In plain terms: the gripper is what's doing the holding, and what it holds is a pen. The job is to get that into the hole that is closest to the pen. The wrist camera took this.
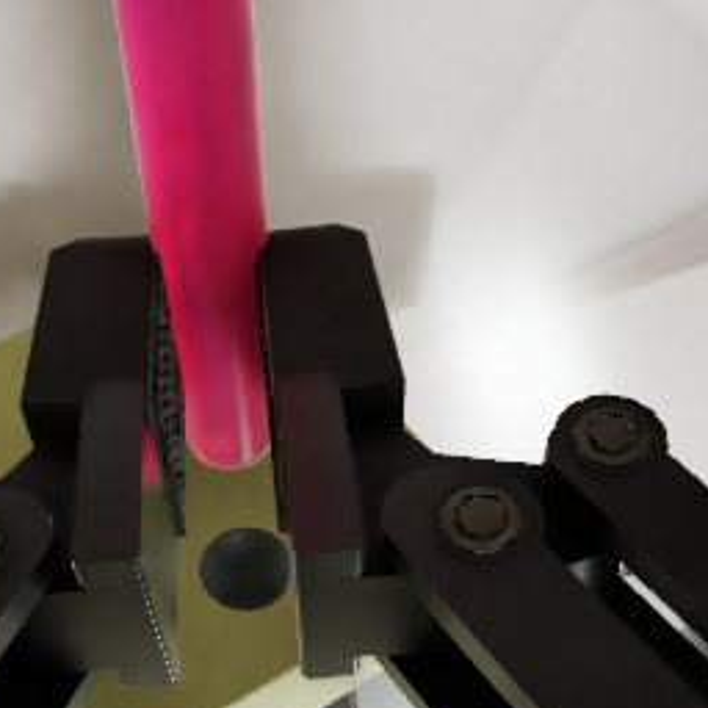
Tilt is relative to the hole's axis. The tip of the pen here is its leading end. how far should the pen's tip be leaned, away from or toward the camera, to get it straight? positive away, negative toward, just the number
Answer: +5°
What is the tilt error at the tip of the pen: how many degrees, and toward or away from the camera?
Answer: 5° toward the camera
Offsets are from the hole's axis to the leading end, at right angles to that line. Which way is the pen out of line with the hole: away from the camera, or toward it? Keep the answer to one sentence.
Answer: It is out of line away from the camera.
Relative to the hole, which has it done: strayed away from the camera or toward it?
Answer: away
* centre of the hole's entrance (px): (246, 568)
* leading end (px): (232, 442)
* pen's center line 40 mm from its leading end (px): (195, 123)
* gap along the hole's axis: 25 mm
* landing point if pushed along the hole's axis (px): (244, 538)
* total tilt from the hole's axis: 5 degrees
